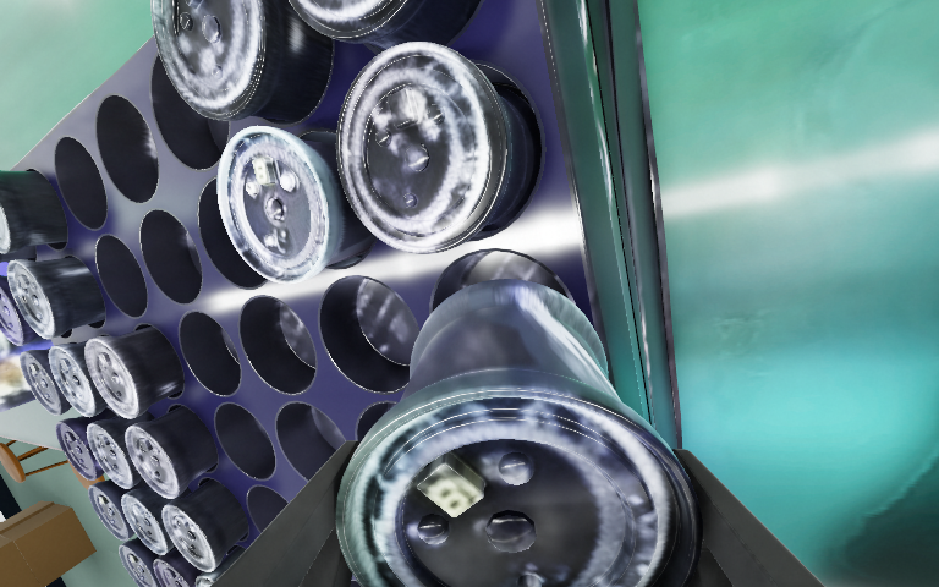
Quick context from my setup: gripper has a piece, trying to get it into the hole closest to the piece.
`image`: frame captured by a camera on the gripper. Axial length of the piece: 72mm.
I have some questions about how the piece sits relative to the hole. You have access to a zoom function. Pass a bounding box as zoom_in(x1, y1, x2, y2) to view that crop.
zoom_in(320, 7, 900, 587)
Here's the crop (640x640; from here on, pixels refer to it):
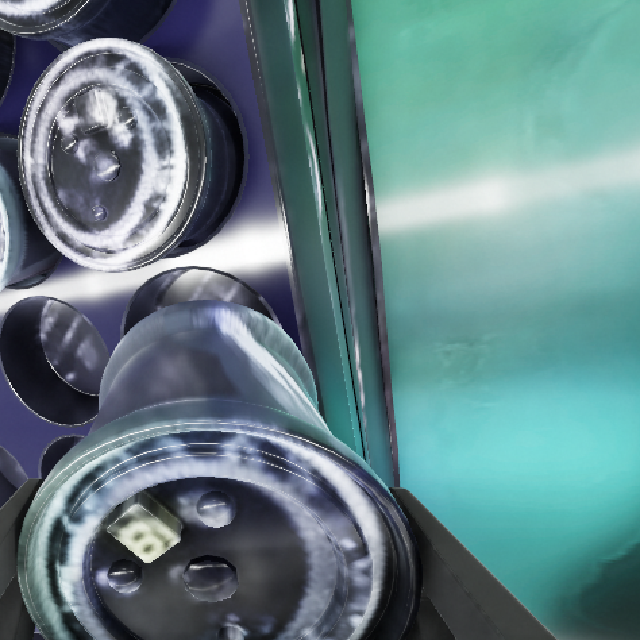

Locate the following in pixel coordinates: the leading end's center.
(205, 395)

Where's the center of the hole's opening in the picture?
(196, 350)

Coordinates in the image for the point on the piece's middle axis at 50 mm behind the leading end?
(208, 502)

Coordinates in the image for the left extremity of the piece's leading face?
(105, 391)

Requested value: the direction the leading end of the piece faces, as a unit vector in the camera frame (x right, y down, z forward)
[0.08, -0.30, 0.95]

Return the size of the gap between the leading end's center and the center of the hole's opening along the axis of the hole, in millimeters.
35 mm

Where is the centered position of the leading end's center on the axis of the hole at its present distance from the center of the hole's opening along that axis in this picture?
(164, 384)

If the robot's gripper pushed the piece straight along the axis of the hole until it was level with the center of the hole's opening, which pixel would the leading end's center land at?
(231, 358)

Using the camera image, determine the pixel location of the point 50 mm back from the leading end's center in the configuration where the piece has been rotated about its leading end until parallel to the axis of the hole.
(139, 490)

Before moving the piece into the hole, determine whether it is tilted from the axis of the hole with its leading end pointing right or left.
left

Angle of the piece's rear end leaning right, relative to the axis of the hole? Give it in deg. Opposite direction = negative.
19

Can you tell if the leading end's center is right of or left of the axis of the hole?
right

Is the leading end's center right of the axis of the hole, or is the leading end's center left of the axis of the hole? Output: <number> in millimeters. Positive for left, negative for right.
-15
